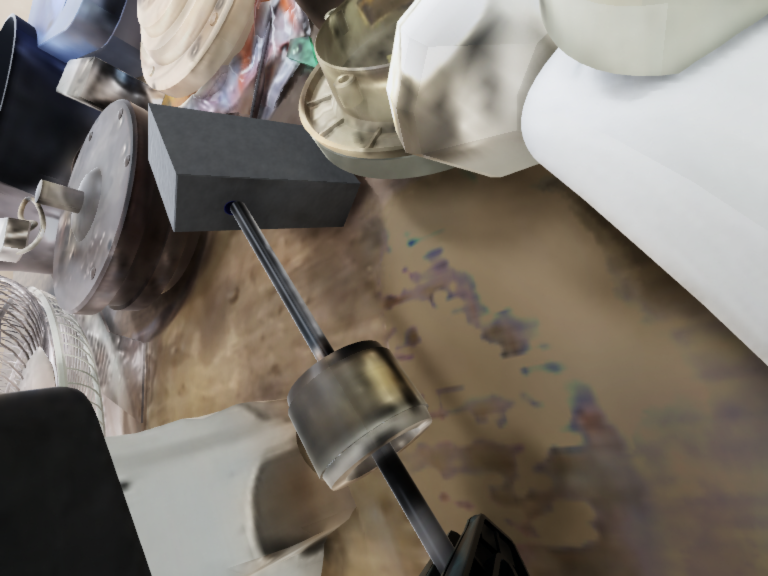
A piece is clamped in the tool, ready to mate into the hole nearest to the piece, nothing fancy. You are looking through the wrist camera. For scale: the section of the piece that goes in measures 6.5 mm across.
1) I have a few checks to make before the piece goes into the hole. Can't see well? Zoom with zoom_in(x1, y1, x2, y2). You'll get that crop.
zoom_in(200, 140, 310, 250)
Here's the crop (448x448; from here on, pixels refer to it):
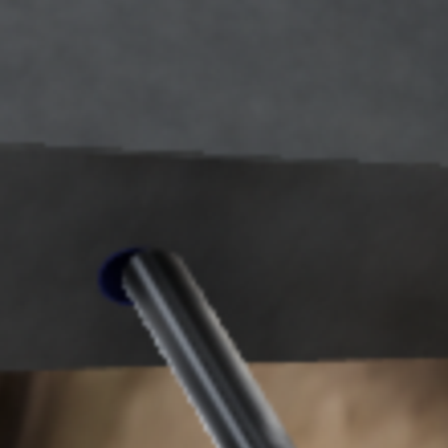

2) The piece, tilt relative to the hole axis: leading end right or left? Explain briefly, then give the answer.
Leading end at (150, 268)
20 mm back along its center line: (220, 387)
If it were straight, that would be at (210, 390)
The difference has a component of 10.5 px right
At about 10.14 px/mm, that's 10.5 / 10.14 = 1.0 mm
Its rear end leans asin(1.0 / 20) = 3° that way, so its leading end points left
Final answer: left

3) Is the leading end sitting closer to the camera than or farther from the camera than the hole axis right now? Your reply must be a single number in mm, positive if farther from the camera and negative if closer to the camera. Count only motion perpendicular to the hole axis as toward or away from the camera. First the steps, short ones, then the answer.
Leading end at (150, 268), hole at (135, 276)
Gap along the axis ≈ 7.9 mm
Pushed straight in, it lands at (128, 224)
Its miss has a component of 51.4 px closer to the camera
Scale that way ≈ 7.29 px/mm
Offset = 51.4 / 7.29 = 7.1 mm
Final answer: -7.1
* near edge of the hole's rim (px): (123, 251)
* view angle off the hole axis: 41°
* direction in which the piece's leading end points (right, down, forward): [-0.54, -0.71, 0.46]
